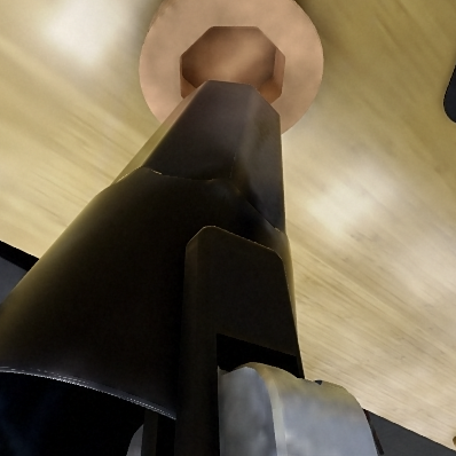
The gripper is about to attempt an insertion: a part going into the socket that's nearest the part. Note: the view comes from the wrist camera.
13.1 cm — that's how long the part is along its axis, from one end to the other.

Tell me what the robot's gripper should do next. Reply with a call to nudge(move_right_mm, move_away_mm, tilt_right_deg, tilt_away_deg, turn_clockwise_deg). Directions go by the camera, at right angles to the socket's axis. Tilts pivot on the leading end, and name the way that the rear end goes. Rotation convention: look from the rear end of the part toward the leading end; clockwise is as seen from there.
nudge(6.1, -14.6, 14, 3, 0)
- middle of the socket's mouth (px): (232, 77)
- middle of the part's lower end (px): (228, 125)
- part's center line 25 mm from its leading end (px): (218, 155)
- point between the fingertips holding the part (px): (217, 257)
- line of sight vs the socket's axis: 26°
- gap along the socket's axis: 23.5 mm
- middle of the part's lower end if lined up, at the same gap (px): (236, 98)
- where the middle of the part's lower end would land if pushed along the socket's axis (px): (225, 102)
